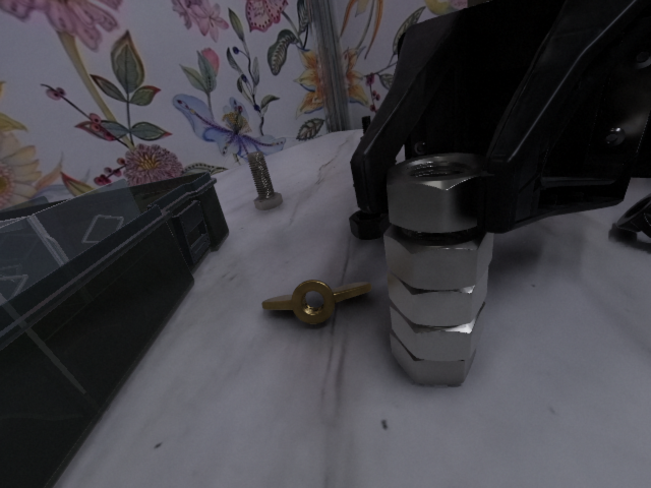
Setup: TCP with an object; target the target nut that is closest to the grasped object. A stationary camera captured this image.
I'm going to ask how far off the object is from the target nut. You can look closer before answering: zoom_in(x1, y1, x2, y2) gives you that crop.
zoom_in(370, 110, 560, 300)
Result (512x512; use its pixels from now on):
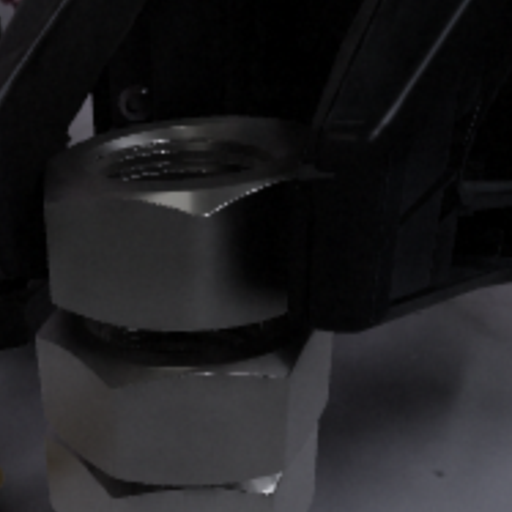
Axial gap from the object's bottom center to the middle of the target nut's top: 2.7 mm
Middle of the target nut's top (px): (178, 310)
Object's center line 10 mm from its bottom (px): (181, 172)
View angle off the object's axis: 66°
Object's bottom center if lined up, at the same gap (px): (177, 284)
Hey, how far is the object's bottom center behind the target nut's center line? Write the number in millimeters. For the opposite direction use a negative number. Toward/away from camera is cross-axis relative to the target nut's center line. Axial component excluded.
1.6
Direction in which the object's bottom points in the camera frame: [0.17, 0.87, 0.46]
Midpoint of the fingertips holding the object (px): (137, 219)
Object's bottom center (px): (181, 277)
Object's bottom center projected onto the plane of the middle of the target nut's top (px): (181, 303)
